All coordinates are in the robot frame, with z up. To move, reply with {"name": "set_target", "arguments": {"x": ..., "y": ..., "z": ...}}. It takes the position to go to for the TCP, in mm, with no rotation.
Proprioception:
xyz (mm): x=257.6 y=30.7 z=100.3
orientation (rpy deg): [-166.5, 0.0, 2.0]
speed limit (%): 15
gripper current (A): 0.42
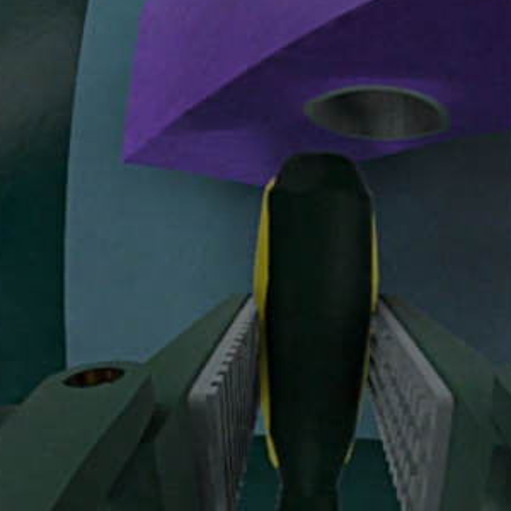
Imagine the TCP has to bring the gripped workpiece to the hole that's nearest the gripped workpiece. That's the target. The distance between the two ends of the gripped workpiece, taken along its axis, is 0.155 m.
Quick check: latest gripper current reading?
0.42 A
